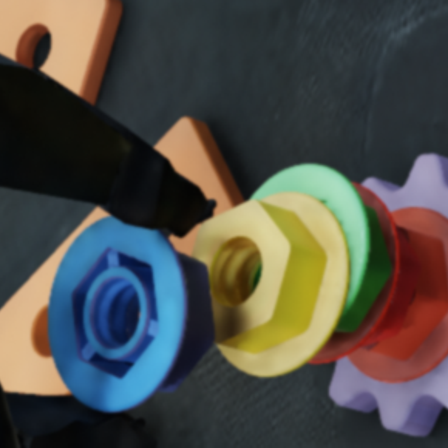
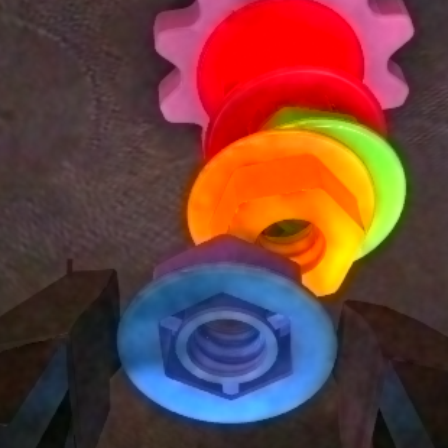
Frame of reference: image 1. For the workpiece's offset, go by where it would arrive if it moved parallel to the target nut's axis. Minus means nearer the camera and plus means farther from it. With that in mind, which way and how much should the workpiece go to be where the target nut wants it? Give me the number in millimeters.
-1.9 mm

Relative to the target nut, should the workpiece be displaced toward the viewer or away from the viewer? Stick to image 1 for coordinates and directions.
Toward the viewer

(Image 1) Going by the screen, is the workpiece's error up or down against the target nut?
The error is down on the screen.

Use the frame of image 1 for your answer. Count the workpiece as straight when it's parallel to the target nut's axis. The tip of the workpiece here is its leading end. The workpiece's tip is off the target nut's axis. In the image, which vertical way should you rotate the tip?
Down

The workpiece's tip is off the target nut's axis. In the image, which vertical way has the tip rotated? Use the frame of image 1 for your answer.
Up

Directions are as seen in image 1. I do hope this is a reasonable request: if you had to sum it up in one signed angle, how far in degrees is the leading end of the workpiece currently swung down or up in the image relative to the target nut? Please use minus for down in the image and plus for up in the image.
+6.8°
